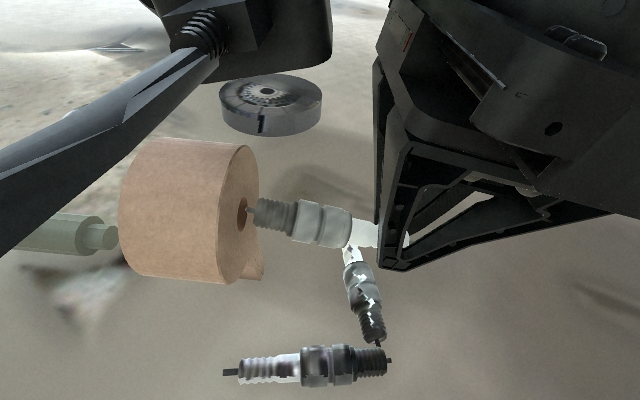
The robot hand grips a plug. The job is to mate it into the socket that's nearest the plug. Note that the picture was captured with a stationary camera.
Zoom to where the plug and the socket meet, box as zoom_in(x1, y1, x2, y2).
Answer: zoom_in(200, 140, 350, 290)
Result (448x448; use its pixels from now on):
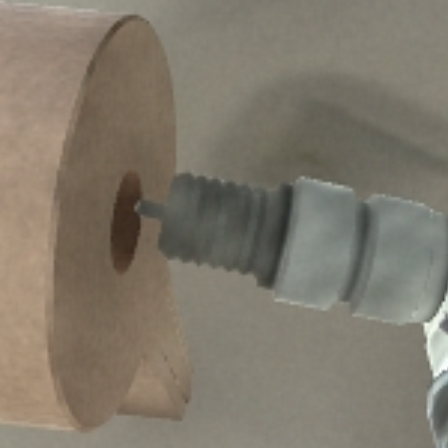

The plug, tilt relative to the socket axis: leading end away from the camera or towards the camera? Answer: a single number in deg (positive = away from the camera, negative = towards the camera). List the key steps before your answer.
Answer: If it were straight, the plug would be seen about 75° from end-on
It's seen about 87° from end-on
Its back end leans 87 - 75 = 12° away from the camera, so its leading end points towards the camera
Final answer: -12

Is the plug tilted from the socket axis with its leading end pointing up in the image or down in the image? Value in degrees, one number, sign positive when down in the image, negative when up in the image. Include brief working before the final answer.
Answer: Leading end at (135, 206)
30 mm back along its center line: (338, 248)
If it were straight, that would be at (345, 227)
The difference has a component of 21.5 px down in the image
At about 6.92 px/mm, that's 21.5 / 6.92 = 3.1 mm
Its back end leans asin(3.1 / 30) = 6° that way, so its leading end points up in the image
Final answer: -6
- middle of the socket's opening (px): (127, 221)
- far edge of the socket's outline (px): (141, 222)
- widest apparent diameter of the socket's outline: 107 px
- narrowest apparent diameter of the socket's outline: 29 px
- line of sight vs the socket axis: 75°
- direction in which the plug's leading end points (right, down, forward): [-0.96, -0.21, -0.18]
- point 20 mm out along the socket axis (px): (266, 235)
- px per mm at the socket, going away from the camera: 1.9
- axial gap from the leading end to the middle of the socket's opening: 1.2 mm
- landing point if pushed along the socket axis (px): (127, 205)
